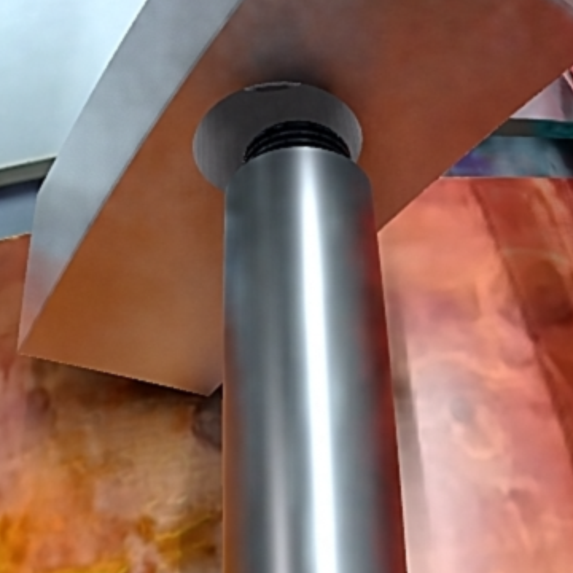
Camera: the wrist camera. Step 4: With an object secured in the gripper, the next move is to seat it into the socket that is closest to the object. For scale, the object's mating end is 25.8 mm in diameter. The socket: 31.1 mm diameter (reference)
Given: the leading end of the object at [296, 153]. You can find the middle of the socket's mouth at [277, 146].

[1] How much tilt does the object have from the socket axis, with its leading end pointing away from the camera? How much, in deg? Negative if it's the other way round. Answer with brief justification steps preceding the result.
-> If it were straight, the object would be seen about 41° from end-on
It's seen about 44° from end-on
Its rear end leans 44 - 41 = 3° away from the camera, so its leading end points toward the camera
=> -3
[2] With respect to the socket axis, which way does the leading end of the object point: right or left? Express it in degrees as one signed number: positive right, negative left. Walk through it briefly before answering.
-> Leading end at [296, 153]
50 mm back along its center line: [307, 380]
If it were straight, that would be at [321, 371]
The difference has a component of 15.4 px left
At about 6.61 px/mm, that's 15.4 / 6.61 = 2.3 mm
Its rear end leans asin(2.3 / 50) = 3° that way, so its leading end points right
=> 3
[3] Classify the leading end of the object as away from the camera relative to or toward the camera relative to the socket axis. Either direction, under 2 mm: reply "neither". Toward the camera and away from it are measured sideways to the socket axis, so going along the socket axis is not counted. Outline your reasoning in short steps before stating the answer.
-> Leading end at [296, 153], socket at [277, 146]
Gap along the axis ≈ 2.2 mm
Pushed straight in, it lands at [295, 145]
Its miss has a component of 1.1 px away from the camera
Scale that way ≈ 3.89 px/mm
Offset = 1.1 / 3.89 = 0.3 mm
=> neither
